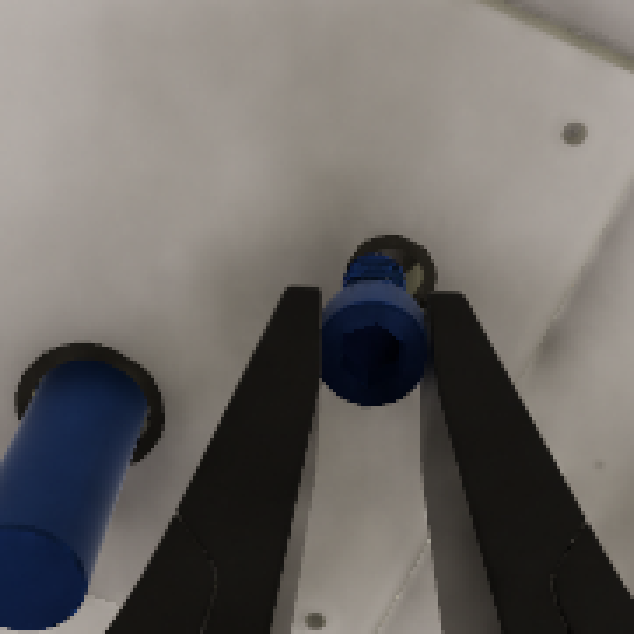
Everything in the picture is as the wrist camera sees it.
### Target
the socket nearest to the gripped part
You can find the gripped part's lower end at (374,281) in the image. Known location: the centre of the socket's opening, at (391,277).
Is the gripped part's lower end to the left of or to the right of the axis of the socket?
left

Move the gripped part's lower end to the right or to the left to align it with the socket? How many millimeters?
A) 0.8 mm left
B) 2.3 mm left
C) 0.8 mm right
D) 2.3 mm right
D

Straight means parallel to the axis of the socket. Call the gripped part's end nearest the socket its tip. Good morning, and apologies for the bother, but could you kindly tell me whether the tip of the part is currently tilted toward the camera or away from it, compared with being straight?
Away

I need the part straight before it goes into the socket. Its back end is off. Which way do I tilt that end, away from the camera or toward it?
Away from the camera.

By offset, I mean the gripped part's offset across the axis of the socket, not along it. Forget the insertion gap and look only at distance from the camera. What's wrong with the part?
Too close to the camera.

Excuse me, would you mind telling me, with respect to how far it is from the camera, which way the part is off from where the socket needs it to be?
Too near the camera
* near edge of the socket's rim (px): (391,248)
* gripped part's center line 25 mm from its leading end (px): (372,346)
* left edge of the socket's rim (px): (359,277)
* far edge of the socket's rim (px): (391,306)
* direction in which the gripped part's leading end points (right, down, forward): [-0.01, -0.33, 0.94]
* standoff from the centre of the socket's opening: 7.6 mm
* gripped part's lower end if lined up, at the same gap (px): (391,301)
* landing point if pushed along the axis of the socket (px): (374,258)
